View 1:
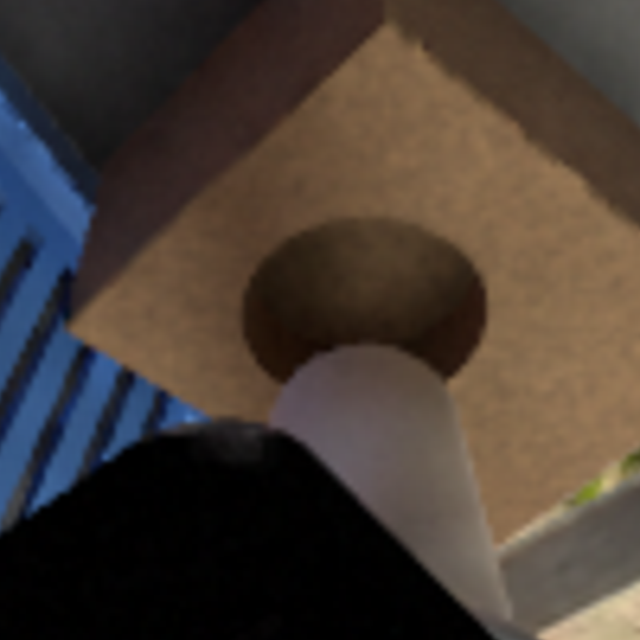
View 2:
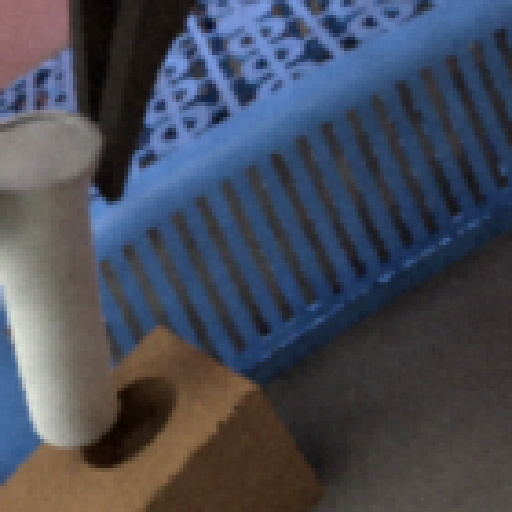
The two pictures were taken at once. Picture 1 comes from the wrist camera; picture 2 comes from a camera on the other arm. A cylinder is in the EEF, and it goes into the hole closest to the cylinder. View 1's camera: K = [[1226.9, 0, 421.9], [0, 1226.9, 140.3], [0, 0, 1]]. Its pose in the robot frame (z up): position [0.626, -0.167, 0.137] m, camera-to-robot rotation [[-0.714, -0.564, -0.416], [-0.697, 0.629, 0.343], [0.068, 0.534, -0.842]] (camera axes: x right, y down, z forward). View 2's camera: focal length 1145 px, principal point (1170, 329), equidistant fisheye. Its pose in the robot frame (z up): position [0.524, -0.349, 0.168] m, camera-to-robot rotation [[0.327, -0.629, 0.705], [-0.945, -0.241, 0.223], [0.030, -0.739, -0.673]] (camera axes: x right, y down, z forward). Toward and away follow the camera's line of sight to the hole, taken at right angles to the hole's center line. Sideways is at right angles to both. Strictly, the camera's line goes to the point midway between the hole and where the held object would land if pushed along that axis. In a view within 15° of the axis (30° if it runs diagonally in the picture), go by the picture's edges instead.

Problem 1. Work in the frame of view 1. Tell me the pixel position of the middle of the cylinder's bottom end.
(364, 435)
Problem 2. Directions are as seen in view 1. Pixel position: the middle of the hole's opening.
(365, 317)
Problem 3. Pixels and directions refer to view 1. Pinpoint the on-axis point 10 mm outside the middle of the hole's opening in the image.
(367, 378)
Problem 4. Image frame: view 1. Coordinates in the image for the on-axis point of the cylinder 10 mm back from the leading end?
(366, 470)
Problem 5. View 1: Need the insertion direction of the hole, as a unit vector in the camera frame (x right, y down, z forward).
[-0.07, -0.53, 0.84]
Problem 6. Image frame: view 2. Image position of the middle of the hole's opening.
(128, 420)
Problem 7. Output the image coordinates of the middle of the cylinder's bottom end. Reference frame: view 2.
(76, 414)
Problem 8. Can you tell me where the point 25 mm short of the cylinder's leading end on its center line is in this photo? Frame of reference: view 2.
(57, 323)
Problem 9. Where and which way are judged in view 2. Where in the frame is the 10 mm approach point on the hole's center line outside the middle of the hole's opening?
(106, 388)
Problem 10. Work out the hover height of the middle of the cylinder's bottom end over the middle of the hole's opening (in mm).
6.0
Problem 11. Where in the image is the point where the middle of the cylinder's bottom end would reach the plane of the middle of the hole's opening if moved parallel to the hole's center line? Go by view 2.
(89, 433)
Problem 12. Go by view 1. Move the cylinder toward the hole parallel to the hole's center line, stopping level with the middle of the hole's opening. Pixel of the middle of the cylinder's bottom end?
(363, 397)
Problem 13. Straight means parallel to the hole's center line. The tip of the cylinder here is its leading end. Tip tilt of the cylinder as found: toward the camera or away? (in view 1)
As found, the tip is tilted 24° away from the camera.
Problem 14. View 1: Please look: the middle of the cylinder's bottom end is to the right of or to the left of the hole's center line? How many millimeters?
0.6 mm left
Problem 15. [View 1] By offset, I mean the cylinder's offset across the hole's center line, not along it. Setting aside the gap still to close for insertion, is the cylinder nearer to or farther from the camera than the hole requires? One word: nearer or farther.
farther
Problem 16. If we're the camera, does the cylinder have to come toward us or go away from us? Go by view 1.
toward us
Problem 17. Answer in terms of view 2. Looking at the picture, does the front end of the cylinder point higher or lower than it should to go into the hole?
lower
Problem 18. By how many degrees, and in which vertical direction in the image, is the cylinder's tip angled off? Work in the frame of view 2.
19° down
